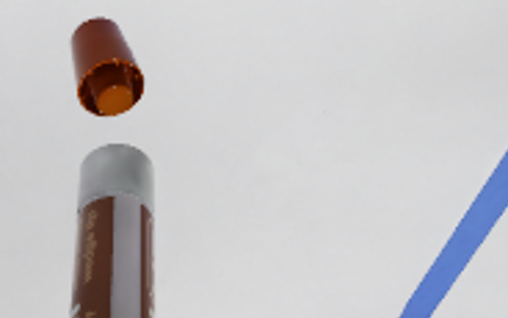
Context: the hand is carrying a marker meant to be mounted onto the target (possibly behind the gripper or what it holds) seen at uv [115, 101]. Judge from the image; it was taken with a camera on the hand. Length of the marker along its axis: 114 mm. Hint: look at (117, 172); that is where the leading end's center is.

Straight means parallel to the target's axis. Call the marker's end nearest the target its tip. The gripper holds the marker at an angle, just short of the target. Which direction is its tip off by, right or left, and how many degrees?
Right, 12 degrees
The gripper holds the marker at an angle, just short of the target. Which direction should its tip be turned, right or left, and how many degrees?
Left, 12 degrees
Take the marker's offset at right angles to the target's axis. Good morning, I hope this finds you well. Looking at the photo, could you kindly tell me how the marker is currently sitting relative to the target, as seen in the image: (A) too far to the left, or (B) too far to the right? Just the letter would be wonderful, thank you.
A
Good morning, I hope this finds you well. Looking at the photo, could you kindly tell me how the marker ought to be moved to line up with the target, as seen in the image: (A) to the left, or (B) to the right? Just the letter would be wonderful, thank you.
B
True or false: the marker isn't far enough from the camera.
True
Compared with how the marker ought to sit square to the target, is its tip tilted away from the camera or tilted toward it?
Away from the camera
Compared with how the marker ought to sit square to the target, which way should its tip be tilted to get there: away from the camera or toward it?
Toward it
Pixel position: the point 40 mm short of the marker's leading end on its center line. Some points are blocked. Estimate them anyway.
(113, 303)
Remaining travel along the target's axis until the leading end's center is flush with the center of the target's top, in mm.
31.8 mm
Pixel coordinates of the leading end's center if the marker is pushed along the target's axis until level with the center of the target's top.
(92, 90)
